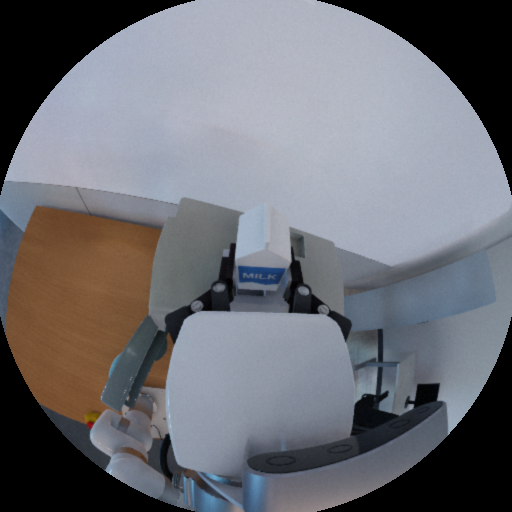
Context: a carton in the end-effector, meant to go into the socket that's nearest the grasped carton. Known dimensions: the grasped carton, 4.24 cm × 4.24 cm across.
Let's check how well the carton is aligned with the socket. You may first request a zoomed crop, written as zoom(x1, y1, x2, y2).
zoom(190, 170, 340, 320)
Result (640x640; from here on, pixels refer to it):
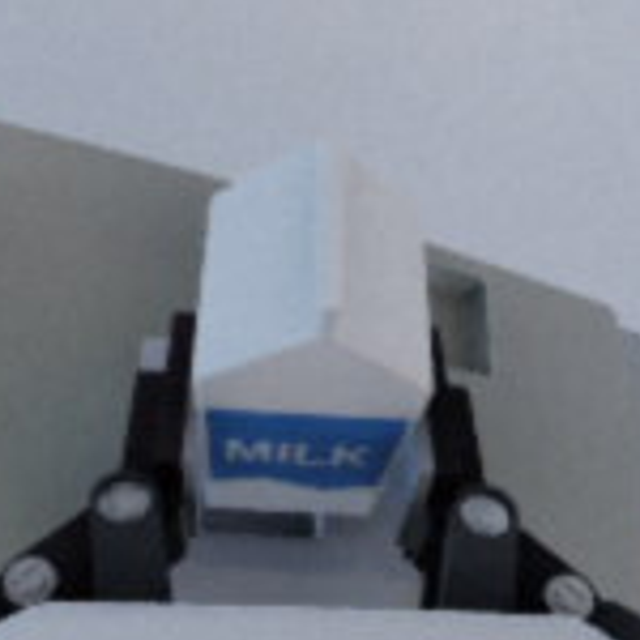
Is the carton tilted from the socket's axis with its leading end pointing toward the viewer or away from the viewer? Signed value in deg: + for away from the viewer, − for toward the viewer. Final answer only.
4.3
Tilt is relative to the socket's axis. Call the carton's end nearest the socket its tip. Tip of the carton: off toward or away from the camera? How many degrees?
Away, 4.3°
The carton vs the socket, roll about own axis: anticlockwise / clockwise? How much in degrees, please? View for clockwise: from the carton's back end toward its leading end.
anticlockwise, 0.8°
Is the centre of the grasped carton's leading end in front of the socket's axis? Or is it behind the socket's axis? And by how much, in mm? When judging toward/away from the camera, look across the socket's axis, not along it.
behind, 2 mm
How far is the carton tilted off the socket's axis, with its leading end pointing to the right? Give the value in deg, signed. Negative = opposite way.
-0.4
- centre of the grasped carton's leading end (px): (290, 437)
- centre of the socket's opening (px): (245, 460)
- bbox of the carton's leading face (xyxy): [205, 363, 368, 516]
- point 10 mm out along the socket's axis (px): (246, 444)
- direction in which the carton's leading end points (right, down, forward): [-0.05, 0.46, 0.88]
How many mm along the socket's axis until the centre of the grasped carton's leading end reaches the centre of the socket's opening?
Unclear from this far: roughly 3 to 26 mm. A closer look would help.
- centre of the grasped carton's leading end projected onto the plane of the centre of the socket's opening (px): (287, 458)
